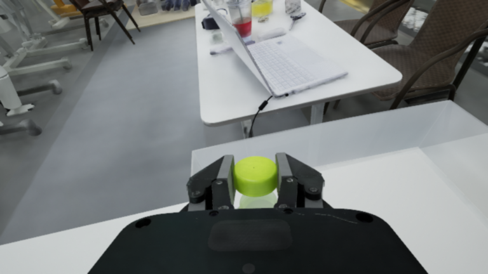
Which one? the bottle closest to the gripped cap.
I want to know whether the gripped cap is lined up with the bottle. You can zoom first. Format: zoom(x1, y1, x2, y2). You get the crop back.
zoom(210, 150, 320, 260)
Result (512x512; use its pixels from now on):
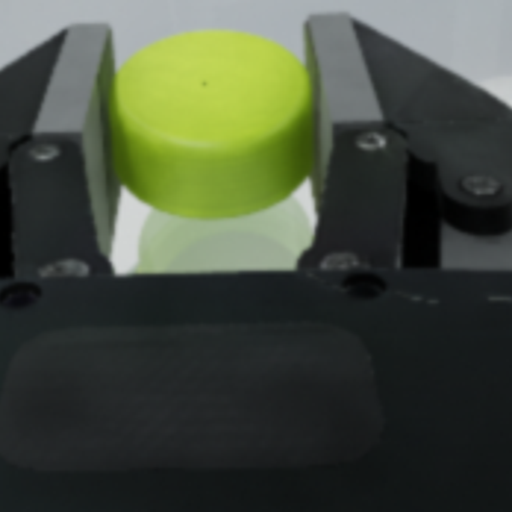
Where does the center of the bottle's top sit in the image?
(225, 244)
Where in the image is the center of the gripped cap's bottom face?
(213, 149)
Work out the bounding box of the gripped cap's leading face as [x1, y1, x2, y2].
[112, 89, 315, 219]
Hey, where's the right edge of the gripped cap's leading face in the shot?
(314, 139)
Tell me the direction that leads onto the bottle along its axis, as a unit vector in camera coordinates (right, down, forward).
[0.13, 0.72, 0.68]
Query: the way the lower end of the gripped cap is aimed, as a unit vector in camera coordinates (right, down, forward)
[0.07, 0.88, 0.47]
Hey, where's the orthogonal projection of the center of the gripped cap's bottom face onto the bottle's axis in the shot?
(220, 215)
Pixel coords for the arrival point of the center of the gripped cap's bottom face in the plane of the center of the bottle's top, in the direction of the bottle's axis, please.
(218, 179)
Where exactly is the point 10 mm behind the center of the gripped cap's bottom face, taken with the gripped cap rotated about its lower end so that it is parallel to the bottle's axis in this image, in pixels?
(206, 107)
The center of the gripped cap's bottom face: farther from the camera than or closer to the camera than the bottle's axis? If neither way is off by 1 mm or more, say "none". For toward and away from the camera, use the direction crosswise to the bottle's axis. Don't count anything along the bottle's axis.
farther
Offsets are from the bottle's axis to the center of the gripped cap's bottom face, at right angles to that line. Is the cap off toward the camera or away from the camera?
away from the camera
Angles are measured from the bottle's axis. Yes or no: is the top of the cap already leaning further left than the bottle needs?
no
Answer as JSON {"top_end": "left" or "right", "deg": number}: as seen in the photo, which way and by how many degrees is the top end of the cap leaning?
{"top_end": "right", "deg": 4.7}
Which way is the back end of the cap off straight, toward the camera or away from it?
Away from the camera, by 15.0°.
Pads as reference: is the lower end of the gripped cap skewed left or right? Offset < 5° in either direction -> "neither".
neither
